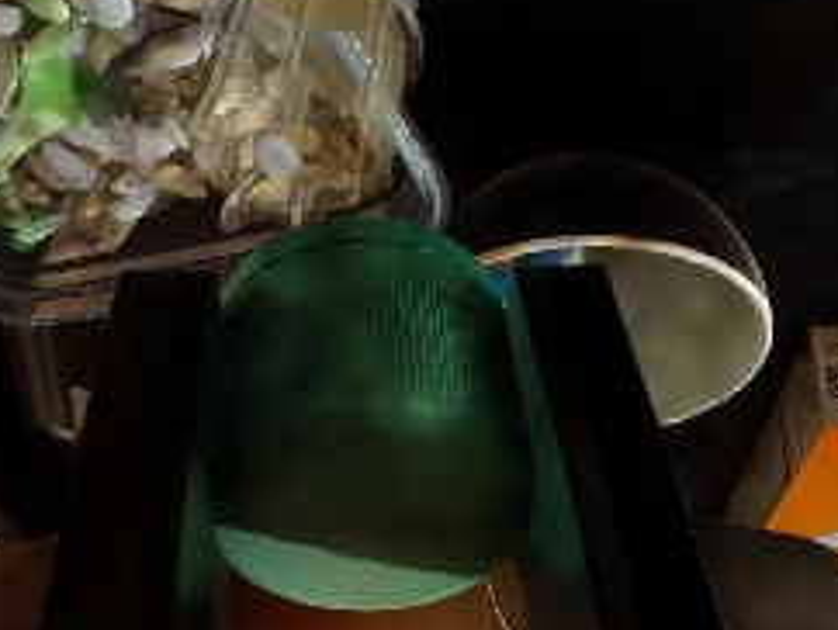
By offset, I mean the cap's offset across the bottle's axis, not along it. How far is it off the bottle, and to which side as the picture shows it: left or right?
10 mm to the right

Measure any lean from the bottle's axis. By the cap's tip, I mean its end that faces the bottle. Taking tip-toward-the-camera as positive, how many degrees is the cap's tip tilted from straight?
-16 degrees

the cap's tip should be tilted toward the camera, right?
yes

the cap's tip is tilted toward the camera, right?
no

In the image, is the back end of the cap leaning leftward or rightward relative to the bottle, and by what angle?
Rightward, 5°
